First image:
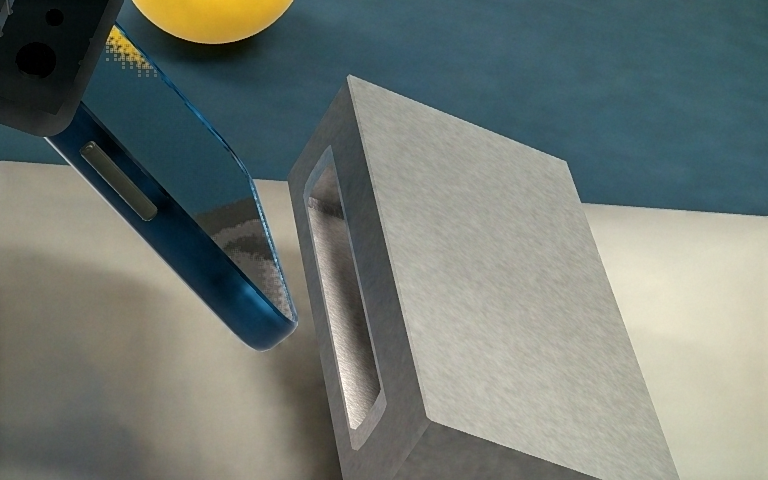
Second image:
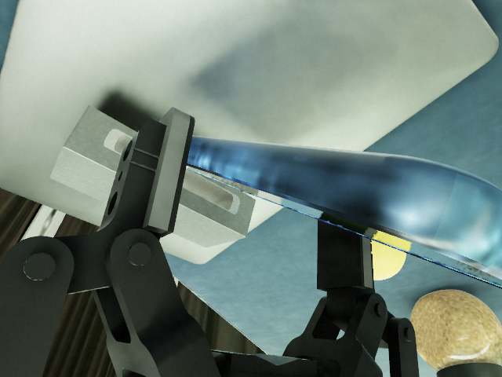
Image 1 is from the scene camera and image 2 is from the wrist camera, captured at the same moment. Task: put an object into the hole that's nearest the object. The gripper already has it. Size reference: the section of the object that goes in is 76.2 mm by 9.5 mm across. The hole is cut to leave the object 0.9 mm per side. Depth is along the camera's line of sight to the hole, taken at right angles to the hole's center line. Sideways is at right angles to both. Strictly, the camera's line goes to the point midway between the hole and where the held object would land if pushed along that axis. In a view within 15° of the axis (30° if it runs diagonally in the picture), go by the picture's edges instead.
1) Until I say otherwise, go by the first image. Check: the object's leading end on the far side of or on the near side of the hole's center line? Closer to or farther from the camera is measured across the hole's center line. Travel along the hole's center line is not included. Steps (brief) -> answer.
The first image: leading end at (260, 263), hole at (341, 289)
The second image: leading end at (198, 165), hole at (179, 174)
Let g be the gap along the axis, d the offset away from the first image's camera, and s the offset downward in the first image
s ≈ 0.7 mm
In the first image it looks 16.4 mm out along the axis: 0.93 g + 0.37 d = 16.4
In the second image it looks 11.5 mm out along the axis: 0.5 g + 0.75 d + 0.43 s = 11.5
Solving: g = 15.9 mm, d = 4.3 mm
=> far side
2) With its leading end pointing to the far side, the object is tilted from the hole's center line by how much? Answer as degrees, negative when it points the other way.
9
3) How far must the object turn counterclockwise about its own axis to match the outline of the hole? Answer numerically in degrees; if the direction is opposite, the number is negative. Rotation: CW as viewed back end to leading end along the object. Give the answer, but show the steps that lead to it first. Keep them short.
Across its leading end, its midline runs from (243, 277) to (278, 250)
Matched to the hole, that would run from (242, 275) to (279, 251)
So it's rolled about 8° counterclockwise
=> -8
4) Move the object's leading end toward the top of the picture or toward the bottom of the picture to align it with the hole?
up
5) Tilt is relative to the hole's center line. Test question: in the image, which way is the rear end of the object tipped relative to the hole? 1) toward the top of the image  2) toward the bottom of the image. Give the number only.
1
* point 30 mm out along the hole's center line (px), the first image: (204, 239)
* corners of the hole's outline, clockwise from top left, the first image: (331, 158), (381, 392), (352, 436), (306, 199)
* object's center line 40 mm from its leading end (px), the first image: (130, 124)
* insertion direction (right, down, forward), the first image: [0.87, 0.33, 0.37]
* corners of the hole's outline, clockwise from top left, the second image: (121, 132), (234, 195), (229, 210), (112, 149)
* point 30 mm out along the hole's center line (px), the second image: (203, 158)
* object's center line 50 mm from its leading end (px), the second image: (237, 177)
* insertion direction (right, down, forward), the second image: [-0.58, 0.26, 0.77]
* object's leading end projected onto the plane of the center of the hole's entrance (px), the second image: (185, 173)
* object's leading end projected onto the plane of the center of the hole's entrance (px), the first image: (332, 289)
